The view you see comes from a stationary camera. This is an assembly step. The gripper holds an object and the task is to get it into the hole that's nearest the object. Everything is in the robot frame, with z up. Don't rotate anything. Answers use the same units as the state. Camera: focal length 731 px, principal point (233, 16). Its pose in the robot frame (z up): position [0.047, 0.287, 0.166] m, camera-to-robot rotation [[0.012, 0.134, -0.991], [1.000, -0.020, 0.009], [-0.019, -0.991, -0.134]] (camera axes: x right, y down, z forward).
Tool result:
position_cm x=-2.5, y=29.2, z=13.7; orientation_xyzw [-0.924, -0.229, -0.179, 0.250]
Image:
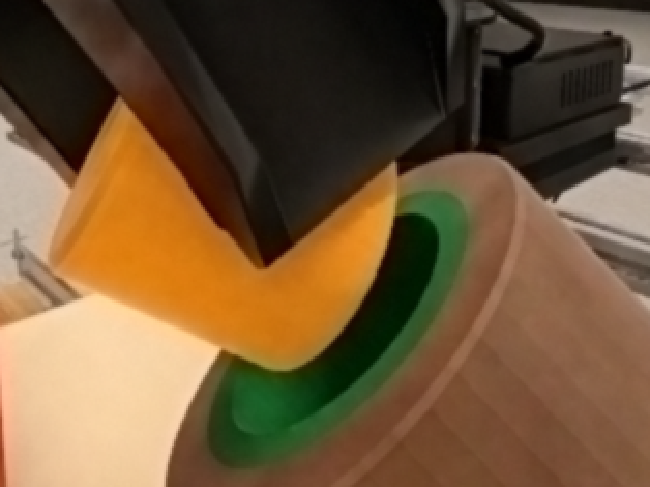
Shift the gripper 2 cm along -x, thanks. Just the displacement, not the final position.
x=-2.0, y=0.0, z=0.0
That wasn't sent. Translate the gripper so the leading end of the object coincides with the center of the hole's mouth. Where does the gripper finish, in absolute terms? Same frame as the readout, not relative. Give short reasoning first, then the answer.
Now at x=-2.5, y=29.2, z=13.7
Move by x=0.3, y=0.0, z=-0.6
x: -2.5 + 0.3 = -2.2
y: 29.2 + 0.0 = 29.2
z: 13.7 - 0.6 = 13.1
Answer: x=-2.2, y=29.2, z=13.1
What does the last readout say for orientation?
[-0.924, -0.229, -0.179, 0.250]
